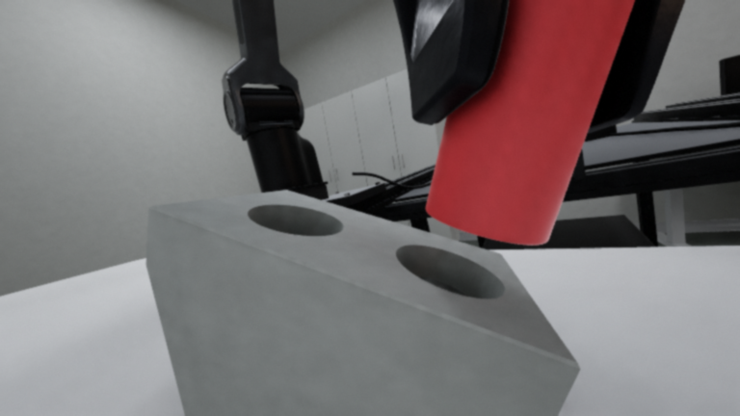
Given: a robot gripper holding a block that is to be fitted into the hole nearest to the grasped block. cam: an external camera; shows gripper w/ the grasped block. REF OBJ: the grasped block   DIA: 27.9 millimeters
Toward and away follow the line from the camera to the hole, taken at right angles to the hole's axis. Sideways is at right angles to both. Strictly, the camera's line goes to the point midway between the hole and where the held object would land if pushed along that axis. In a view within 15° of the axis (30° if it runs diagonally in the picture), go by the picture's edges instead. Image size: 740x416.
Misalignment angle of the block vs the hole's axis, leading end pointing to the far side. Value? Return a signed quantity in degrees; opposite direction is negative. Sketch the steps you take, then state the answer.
Leading end at (481, 223)
30 mm back along its center line: (518, 93)
If it were straight, that would be at (524, 96)
The difference has a component of 2.3 px to the near side
At about 1.52 px/mm, that's 2.3 / 1.52 = 1.5 mm
Its tail end leans asin(1.5 / 30) = 3° that way, so its leading end points to the far side
=> 3
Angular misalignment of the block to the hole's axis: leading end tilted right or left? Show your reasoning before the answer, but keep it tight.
Leading end at (481, 223)
30 mm back along its center line: (518, 93)
If it were straight, that would be at (524, 96)
The difference has a component of 6.2 px left
At about 5.04 px/mm, that's 6.2 / 5.04 = 1.2 mm
Its tail end leans asin(1.2 / 30) = 2° that way, so its leading end points right
=> Right
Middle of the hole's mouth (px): (447, 267)
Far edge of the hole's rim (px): (453, 253)
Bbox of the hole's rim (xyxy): [396, 244, 505, 298]
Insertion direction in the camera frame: [-0.23, 0.95, 0.21]
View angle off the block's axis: 79°
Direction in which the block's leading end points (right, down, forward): [-0.17, 0.96, 0.24]
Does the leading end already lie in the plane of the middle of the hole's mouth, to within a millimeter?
No
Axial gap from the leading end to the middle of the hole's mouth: 14.5 mm
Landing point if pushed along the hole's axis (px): (463, 275)
